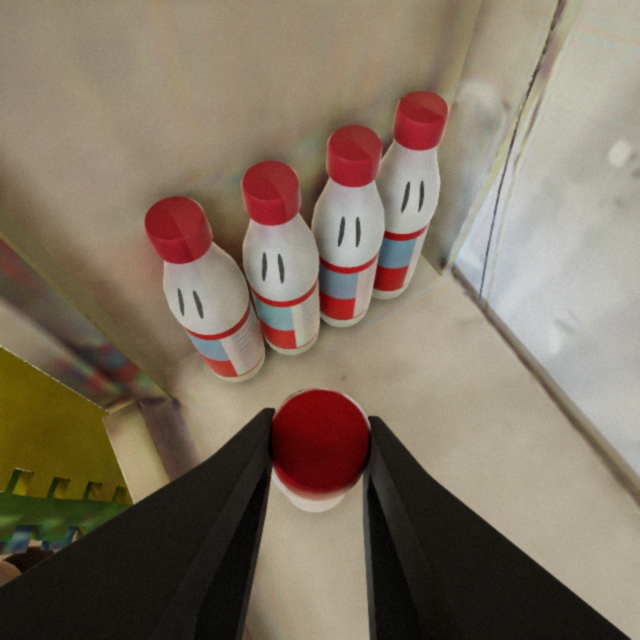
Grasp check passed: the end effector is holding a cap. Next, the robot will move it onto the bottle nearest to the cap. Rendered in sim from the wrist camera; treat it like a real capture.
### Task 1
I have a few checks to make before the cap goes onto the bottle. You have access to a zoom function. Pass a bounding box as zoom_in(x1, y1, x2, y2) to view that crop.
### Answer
zoom_in(150, 310, 430, 590)
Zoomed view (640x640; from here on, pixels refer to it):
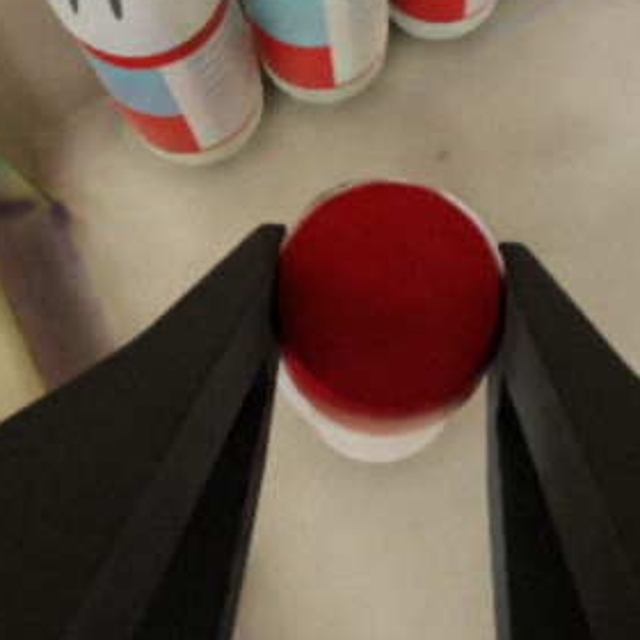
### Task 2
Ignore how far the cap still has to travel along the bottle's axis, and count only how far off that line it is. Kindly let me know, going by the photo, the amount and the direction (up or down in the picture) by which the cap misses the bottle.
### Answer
Down, 12.7 mm
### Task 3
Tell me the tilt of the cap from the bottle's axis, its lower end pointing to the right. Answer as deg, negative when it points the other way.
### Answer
-1
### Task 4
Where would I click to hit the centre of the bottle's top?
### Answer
(365, 253)
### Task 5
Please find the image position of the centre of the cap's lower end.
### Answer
(387, 317)
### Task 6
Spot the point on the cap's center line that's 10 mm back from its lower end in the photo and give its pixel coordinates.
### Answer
(388, 299)
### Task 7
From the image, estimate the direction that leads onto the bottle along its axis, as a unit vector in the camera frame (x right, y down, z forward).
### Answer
[0.00, 0.45, 0.89]
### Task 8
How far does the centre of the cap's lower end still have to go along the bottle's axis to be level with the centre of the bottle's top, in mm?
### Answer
Unclear from nearly end-on: probably 18 to 34 mm. A side view would help.
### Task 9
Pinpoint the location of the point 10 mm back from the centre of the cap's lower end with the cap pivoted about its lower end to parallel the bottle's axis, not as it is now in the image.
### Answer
(386, 299)
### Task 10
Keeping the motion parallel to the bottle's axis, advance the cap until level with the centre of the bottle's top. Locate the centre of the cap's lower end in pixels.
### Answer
(387, 347)
